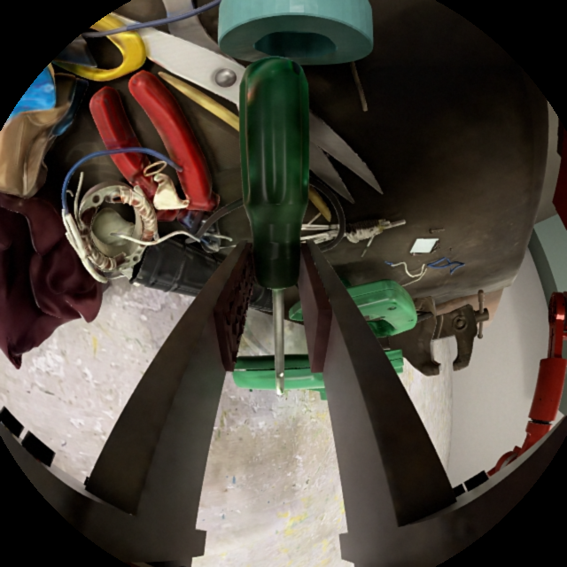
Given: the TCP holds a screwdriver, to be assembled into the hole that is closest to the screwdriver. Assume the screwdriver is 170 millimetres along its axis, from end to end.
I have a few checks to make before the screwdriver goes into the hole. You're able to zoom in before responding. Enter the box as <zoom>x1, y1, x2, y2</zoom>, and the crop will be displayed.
<zoom>130, 0, 430, 300</zoom>
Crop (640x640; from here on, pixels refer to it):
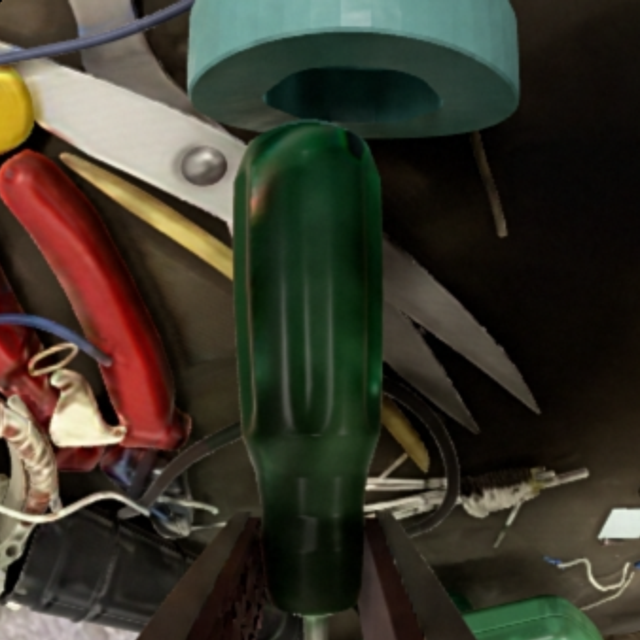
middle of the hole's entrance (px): (353, 98)
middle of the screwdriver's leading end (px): (307, 135)
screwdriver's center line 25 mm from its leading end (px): (308, 237)
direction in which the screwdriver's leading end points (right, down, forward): [-0.01, -0.93, -0.38]
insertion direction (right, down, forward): [0.00, -0.78, -0.63]
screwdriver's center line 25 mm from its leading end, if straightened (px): (307, 245)
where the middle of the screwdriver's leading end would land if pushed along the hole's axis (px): (307, 113)
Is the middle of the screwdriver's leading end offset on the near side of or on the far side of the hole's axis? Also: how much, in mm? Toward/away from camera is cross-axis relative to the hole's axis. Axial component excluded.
8.9 mm to the far side
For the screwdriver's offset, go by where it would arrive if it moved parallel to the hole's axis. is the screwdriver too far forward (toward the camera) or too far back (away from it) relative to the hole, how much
too far back, 8.9 mm
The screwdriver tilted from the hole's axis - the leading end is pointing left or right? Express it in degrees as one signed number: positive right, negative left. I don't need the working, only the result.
-1
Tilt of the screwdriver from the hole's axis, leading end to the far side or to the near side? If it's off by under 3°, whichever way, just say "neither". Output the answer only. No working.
far side
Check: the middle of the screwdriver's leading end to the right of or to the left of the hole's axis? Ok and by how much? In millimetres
8.4 mm left
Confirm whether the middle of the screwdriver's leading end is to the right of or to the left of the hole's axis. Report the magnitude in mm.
8.4 mm left
